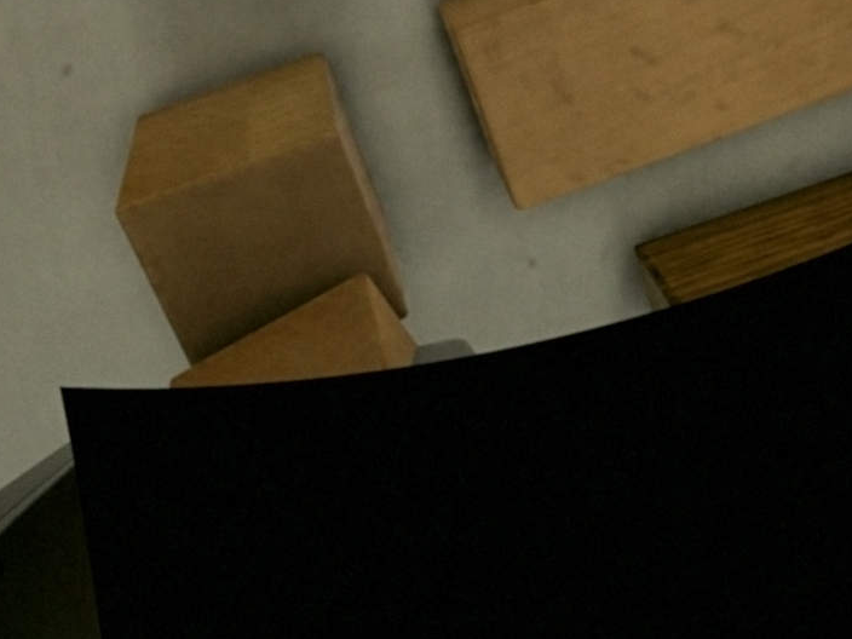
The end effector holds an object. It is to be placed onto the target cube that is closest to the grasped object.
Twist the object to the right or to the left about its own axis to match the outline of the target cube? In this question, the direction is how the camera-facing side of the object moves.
Right

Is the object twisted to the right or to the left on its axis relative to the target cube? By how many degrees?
11° left

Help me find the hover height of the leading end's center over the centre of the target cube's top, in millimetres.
3.0

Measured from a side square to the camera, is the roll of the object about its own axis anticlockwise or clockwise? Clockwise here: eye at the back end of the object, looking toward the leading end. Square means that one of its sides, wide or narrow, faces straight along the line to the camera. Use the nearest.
Anticlockwise

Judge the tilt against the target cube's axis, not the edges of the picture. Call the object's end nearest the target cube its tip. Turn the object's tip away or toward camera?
away

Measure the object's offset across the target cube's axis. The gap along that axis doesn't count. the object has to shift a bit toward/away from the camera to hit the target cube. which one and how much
toward, 18.9 mm

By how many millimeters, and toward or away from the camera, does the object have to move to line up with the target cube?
18.9 mm toward the camera.

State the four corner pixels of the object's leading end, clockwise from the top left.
[166, 377], [364, 267], [471, 418], [286, 516]

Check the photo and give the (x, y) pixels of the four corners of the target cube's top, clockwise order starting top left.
[109, 210], [337, 129], [412, 320], [200, 394]

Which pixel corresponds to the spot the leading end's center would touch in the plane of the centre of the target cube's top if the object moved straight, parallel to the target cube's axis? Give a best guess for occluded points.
[322, 384]

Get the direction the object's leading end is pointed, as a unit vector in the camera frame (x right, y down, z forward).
[-0.11, -0.40, 0.91]

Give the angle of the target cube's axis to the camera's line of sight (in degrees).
31

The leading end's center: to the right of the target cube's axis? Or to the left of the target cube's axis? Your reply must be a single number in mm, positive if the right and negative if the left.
6.4

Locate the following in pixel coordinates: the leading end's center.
[323, 398]

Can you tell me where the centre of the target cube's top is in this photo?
[266, 267]

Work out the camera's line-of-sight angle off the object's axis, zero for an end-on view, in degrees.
41
